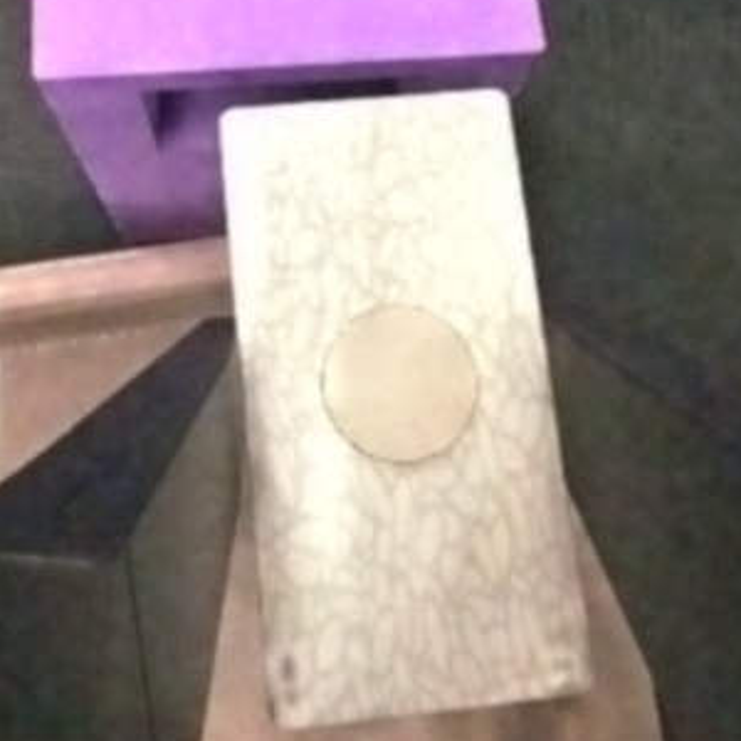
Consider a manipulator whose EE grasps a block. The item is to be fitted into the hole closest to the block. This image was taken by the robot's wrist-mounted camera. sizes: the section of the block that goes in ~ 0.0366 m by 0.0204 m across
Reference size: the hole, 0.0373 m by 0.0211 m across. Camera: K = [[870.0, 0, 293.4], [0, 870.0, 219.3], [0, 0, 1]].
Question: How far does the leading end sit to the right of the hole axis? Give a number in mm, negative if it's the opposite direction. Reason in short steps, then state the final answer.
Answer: Leading end at (354, 122), hole at (283, 117)
Gap along the axis ≈ 3.1 mm
Pushed straight in, it lands at (352, 101)
Its miss has a component of 69.8 px to the right
Scale that way ≈ 7.22 px/mm
Offset = 69.8 / 7.22 = 9.7 mm
Final answer: 9.7
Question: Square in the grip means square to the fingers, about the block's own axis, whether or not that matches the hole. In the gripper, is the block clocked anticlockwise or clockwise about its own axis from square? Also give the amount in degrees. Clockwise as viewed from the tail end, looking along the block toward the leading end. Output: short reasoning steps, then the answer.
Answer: Across its leading end, its midline runs from (220, 132) to (485, 113)
Square in the fingers, that would run from (221, 135) to (487, 110)
So it's rolled about 4° clockwise
Final answer: Clockwise, 4°
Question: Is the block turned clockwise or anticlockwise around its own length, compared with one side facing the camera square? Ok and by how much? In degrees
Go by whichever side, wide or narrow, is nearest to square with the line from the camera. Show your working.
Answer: Across its leading end, its midline runs from (220, 132) to (485, 113)
Square to the camera, that would run from (223, 138) to (489, 106)
So it's rolled about 9° clockwise
Final answer: Clockwise, 9°
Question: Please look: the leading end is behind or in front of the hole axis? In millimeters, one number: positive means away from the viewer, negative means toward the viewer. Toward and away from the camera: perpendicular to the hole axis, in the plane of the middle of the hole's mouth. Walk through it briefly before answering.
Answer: Leading end at (354, 122), hole at (283, 117)
Gap along the axis ≈ 3.1 mm
Pushed straight in, it lands at (352, 101)
Its miss has a component of 8.2 px toward the viewer
Scale that way ≈ 2.97 px/mm
Offset = 8.2 / 2.97 = 2.8 mm
Final answer: -2.8
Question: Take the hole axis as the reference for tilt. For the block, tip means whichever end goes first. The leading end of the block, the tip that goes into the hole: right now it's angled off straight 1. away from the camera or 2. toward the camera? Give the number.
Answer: 2
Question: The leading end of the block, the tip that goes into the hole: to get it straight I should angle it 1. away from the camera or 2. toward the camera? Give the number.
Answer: 1
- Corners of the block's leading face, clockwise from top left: (218, 105), (507, 86), (466, 136), (222, 154)
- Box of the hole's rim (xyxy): [139, 75, 428, 152]
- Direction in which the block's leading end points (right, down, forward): [-0.09, -0.97, 0.21]
